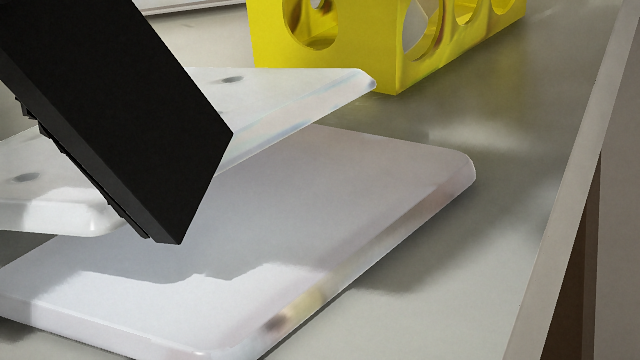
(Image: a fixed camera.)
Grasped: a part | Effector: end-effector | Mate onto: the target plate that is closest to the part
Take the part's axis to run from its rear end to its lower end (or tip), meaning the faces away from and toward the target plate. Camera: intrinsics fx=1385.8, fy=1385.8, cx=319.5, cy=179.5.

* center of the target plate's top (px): x=246, y=212
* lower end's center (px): x=143, y=148
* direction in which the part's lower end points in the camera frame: [0.16, 0.94, 0.31]
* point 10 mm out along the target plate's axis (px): x=243, y=173
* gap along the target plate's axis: 10.3 mm
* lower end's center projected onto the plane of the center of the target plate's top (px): x=147, y=187

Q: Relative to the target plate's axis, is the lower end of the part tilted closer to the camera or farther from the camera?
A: closer

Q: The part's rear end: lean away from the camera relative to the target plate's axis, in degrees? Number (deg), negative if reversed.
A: 6

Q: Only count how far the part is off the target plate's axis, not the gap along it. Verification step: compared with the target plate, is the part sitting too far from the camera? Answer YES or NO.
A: YES

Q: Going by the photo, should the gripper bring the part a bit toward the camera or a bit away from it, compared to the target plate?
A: A bit toward the camera, 20.1 mm.

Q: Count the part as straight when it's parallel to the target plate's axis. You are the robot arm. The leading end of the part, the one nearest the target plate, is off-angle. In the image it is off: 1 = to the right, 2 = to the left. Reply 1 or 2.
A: 1

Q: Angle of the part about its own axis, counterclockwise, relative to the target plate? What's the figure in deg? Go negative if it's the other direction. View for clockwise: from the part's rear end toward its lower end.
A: 0

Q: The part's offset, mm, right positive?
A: -23.1 mm

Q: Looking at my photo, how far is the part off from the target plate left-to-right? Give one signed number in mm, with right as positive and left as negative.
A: -23.1 mm
